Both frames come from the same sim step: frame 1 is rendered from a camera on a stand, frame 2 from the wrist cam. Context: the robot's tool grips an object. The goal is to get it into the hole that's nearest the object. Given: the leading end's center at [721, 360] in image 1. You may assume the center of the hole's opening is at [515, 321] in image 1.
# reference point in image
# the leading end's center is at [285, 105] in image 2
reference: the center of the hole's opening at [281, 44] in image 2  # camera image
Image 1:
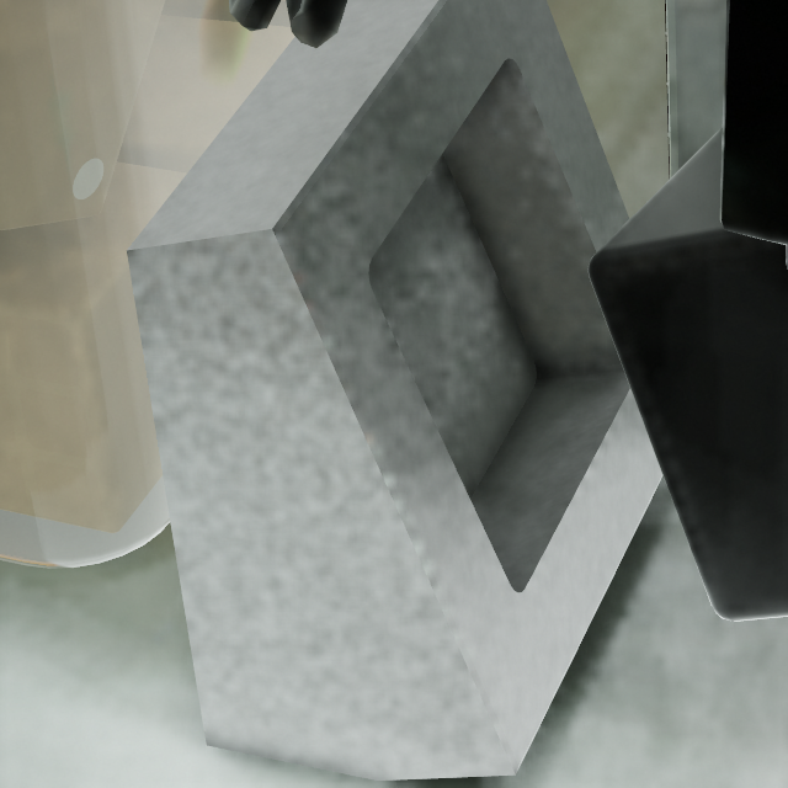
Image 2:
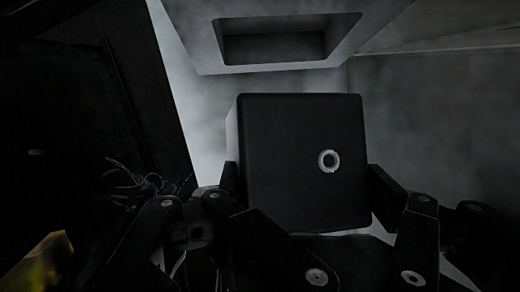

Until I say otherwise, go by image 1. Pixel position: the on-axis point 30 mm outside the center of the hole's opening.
[664, 302]
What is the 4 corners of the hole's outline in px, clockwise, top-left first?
[516, 42], [642, 365], [512, 611], [364, 268]
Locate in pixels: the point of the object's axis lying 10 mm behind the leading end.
[771, 352]
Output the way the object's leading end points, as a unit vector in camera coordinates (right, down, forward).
[-0.84, 0.13, 0.53]
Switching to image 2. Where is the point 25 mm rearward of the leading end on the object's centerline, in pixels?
[287, 143]
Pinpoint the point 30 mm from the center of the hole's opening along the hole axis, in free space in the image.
[285, 93]
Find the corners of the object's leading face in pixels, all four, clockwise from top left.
[238, 91], [367, 91], [313, 114], [221, 116]
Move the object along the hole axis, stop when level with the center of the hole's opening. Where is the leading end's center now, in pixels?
[280, 52]
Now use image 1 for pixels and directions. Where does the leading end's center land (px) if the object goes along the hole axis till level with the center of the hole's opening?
[544, 380]
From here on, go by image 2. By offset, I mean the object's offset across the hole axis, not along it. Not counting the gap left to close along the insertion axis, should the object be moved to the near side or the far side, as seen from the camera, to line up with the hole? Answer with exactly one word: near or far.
near
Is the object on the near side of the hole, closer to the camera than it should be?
No
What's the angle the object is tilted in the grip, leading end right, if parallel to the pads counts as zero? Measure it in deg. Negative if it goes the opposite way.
-5
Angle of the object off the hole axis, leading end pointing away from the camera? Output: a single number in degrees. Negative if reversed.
3
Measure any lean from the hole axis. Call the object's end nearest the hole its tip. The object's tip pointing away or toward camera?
away
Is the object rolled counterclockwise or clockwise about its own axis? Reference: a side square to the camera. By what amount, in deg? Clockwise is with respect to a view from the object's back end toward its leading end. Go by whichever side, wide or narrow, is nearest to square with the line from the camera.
21 degrees clockwise
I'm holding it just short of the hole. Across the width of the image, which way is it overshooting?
To the left.
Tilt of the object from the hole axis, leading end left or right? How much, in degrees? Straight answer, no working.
0 degrees
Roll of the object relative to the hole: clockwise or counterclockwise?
Clockwise
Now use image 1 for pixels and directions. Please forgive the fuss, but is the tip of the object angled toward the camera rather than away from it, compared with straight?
No
